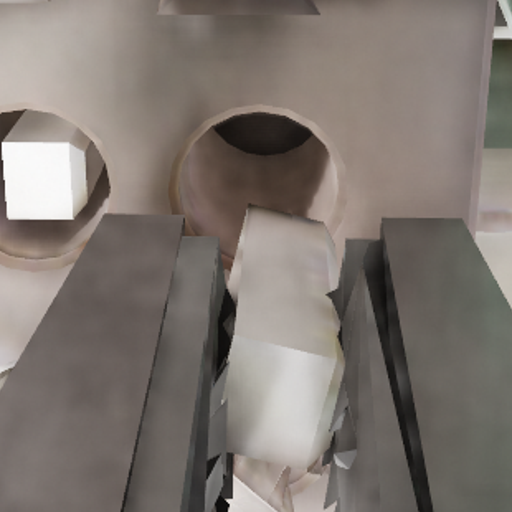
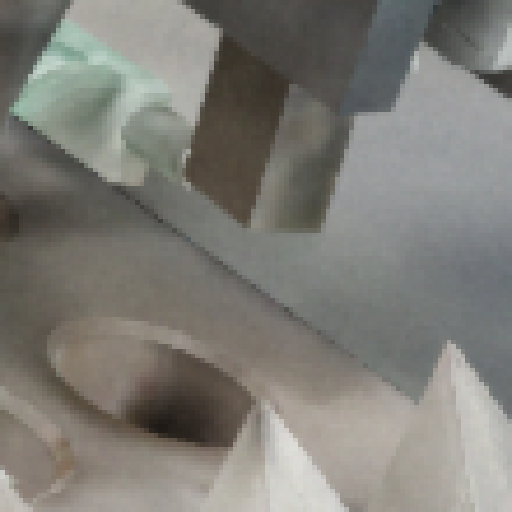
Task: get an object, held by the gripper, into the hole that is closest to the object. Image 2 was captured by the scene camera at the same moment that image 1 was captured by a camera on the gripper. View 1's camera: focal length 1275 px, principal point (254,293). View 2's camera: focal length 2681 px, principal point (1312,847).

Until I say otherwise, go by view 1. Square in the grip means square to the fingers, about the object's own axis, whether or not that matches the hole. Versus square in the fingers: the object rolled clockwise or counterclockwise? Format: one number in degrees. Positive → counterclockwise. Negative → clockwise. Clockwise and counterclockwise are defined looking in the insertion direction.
-14

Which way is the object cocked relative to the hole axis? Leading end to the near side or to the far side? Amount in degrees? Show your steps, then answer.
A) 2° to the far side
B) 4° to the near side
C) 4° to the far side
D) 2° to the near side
Leading end at (282,257)
20 mm back along its center line: (280,377)
If it were straight, that would be at (280,401)
The difference has a component of 24.3 px to the near side
At about 17.6 px/mm, that's 24.3 / 17.6 = 1.4 mm
Its back end leans asin(1.4 / 20) = 4° that way, so its leading end points to the far side
So: C

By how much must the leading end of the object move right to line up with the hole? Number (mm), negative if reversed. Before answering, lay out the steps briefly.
Leading end at (282,257), hole at (258,191)
Gap along the axis ≈ 12.0 mm
Pushed straight in, it lands at (283,198)
Its miss has a component of 25.0 px right
Scale that way ≈ 13.55 px/mm
Offset = 25.0 / 13.55 = 1.8 mm
So: -1.8
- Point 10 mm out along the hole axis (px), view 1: (254,239)
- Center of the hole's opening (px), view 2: (166,381)
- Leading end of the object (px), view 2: (259,205)
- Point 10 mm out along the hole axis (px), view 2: (220,233)
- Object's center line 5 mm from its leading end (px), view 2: (282,124)
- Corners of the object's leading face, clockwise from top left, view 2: (181,177), (270,180), (335,232), (248,230)
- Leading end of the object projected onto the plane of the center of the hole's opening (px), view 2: (194,381)
